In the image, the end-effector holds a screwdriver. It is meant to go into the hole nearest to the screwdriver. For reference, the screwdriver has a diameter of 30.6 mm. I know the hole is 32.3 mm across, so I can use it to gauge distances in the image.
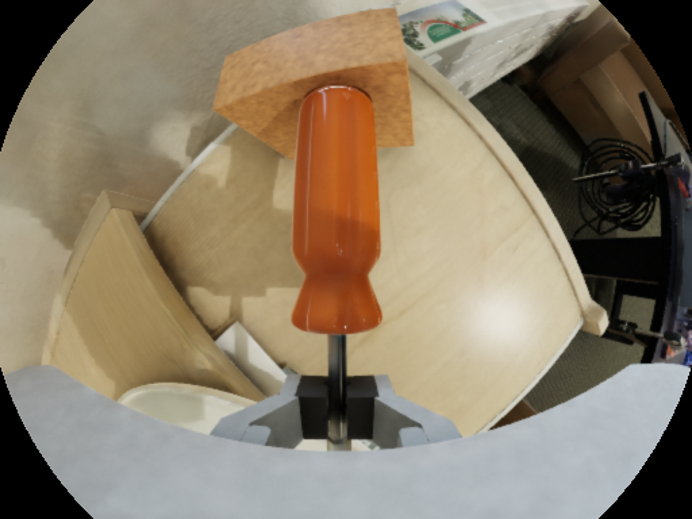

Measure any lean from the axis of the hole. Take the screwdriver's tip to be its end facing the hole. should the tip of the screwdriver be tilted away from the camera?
no
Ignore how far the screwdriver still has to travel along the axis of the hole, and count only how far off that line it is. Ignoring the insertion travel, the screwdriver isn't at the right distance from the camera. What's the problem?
It's too close to the camera.
